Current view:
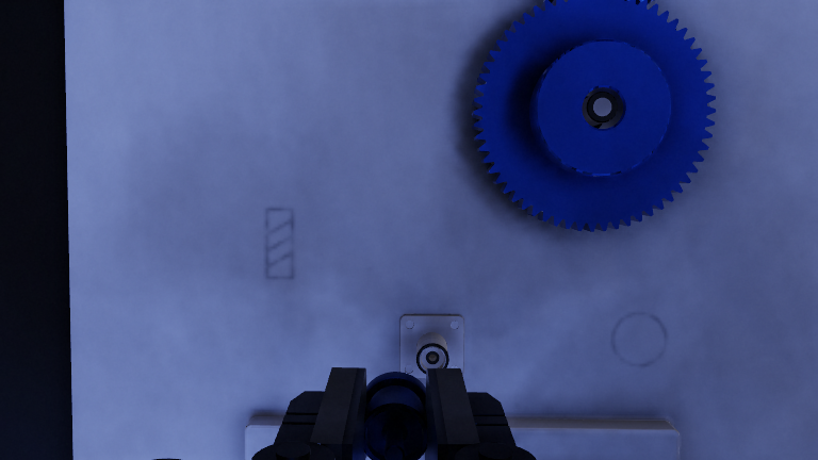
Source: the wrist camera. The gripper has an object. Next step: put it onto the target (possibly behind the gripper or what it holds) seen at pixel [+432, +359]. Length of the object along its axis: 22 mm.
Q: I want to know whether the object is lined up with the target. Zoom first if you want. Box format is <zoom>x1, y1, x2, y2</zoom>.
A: <zoom>320, 280, 500, 460</zoom>
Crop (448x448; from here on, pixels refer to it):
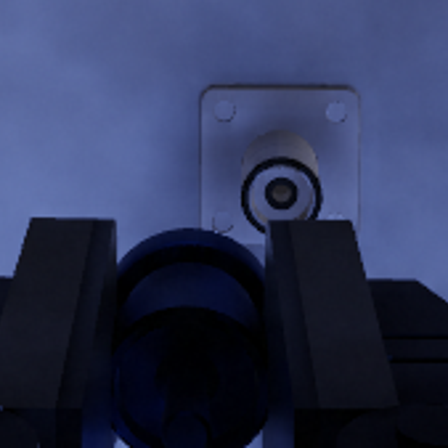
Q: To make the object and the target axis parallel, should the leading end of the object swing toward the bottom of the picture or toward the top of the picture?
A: down
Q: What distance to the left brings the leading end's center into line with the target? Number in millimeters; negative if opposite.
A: -8
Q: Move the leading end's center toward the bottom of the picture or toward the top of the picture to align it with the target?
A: up
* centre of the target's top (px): (281, 198)
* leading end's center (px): (189, 306)
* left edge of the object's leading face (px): (103, 306)
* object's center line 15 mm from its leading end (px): (186, 388)
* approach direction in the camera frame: [0.02, -0.06, 1.00]
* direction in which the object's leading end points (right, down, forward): [0.00, -0.21, 0.98]
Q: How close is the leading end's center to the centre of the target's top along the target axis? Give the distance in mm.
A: Unclear when looking along the axis: probably 27 to 48 mm. A side view would help.
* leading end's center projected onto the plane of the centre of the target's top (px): (200, 213)
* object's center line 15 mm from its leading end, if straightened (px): (183, 361)
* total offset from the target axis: 8 mm
